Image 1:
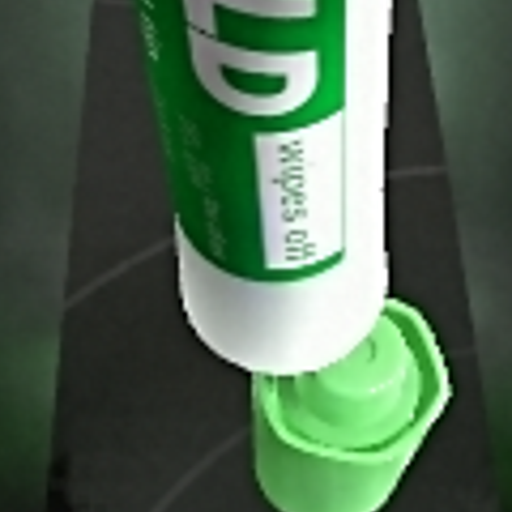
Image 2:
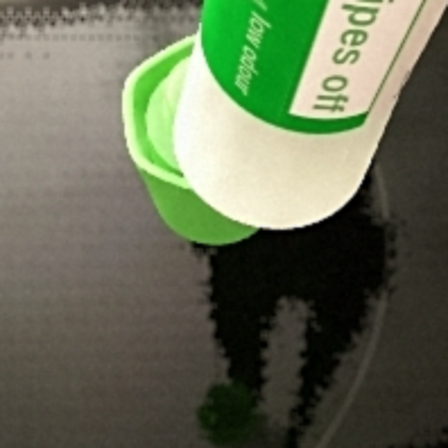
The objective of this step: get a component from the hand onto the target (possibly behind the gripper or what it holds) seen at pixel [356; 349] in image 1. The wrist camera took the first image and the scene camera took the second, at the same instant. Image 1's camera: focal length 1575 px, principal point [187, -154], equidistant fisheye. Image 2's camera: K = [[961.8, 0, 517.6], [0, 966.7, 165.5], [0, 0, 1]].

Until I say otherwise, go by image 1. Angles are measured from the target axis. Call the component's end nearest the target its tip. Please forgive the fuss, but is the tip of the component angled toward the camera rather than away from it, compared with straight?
No
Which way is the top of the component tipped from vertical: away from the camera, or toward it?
toward
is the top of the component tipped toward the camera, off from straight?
yes
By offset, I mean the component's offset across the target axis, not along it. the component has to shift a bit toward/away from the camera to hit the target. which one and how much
toward, 4.1 mm
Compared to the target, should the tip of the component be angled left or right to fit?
Left.
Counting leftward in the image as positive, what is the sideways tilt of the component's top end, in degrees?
5°
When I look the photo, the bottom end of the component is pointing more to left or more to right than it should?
right
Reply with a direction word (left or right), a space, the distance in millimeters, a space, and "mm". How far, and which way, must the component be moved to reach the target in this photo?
right 8.0 mm
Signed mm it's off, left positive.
8.0 mm
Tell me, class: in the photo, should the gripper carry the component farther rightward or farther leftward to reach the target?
It should carry it farther rightward.
